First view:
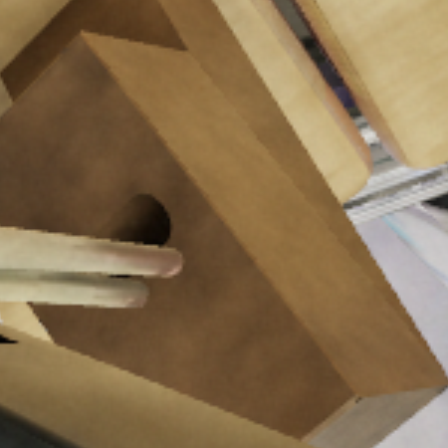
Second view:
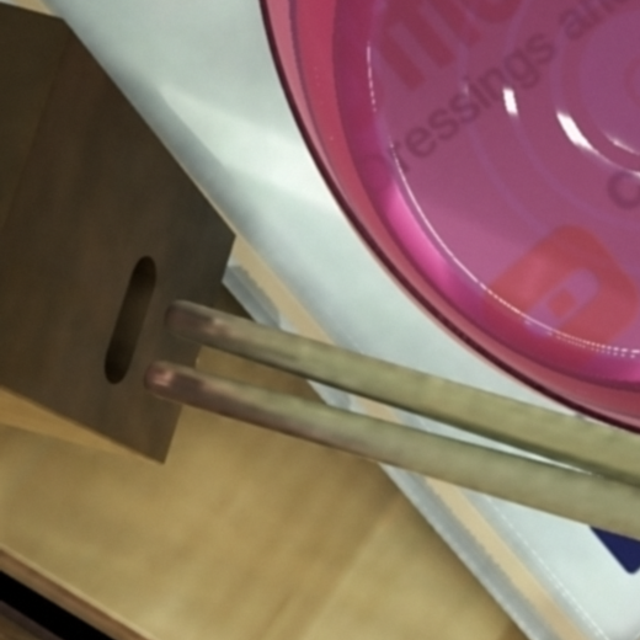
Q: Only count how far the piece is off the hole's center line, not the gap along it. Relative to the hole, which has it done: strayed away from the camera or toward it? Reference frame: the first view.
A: toward
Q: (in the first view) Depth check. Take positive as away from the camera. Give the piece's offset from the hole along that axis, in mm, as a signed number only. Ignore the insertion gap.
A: -8.5
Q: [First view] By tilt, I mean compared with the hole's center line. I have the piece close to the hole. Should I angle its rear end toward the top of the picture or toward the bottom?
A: Bottom
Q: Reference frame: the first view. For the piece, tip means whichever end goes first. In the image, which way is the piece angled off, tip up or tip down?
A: Tip down
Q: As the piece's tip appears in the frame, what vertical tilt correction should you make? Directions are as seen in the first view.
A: Tip tilted up
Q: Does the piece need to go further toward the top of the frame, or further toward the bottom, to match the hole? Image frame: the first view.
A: Further toward the top
